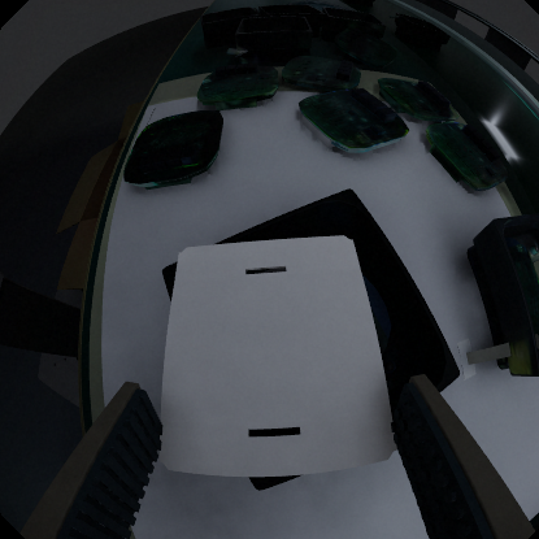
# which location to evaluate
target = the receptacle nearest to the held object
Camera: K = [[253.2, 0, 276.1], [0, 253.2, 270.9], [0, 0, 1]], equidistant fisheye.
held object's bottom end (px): [269, 344]
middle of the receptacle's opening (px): [314, 329]
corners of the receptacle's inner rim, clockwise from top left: [166, 271], [350, 192], [456, 373], [259, 486]
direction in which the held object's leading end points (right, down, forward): [0.04, 0.55, 0.84]
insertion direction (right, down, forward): [0.03, 0.34, 0.94]
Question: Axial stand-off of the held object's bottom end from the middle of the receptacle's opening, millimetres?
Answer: Unclear from nearly end-on: probably 2 to 13 mm. A side view would settle it.
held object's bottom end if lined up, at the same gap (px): [318, 325]
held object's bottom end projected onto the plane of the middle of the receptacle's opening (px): [271, 346]
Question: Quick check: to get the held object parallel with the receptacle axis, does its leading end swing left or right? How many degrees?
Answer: left, 1 deg
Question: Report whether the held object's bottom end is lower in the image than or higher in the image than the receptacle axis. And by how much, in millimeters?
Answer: lower, 5.7 mm
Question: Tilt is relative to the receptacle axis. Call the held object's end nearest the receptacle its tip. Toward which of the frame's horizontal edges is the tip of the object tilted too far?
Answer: Toward the bottom edge
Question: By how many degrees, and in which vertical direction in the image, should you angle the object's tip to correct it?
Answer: 13° up
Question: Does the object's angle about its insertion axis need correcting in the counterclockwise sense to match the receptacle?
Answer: Yes.
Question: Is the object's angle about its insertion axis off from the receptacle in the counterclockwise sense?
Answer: No.
